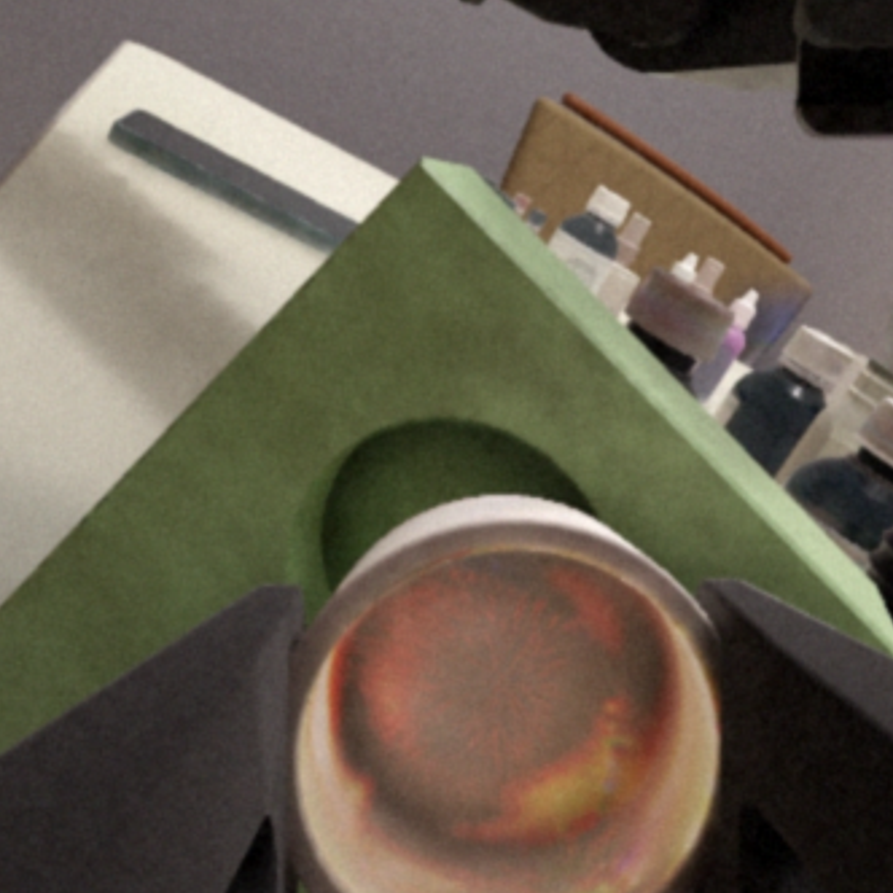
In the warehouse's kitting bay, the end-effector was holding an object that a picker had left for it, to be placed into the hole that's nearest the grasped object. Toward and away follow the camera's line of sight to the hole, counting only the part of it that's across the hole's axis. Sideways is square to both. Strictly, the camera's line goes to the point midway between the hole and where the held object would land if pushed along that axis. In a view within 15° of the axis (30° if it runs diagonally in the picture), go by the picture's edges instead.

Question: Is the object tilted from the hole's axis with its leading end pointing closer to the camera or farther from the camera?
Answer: Farther
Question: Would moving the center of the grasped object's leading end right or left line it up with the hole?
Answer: Left
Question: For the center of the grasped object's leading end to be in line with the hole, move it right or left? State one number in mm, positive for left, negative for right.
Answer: 8
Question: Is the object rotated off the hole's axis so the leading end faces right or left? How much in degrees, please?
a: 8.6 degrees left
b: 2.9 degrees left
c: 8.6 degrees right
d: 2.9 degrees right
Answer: a
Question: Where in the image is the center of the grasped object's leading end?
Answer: (500, 674)
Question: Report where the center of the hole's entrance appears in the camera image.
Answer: (446, 582)
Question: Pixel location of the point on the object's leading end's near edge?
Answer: (585, 512)
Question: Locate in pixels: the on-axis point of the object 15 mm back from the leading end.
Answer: (510, 753)
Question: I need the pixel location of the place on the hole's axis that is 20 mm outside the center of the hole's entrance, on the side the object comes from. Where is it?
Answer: (383, 673)
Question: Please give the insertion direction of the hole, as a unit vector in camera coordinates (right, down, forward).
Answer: [0.15, -0.15, 0.98]
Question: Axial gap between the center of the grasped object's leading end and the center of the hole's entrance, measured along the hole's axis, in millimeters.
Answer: 17 mm
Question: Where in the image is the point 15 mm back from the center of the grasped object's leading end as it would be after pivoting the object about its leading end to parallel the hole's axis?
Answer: (455, 776)
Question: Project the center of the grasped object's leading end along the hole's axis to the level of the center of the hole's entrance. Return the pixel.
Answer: (534, 595)
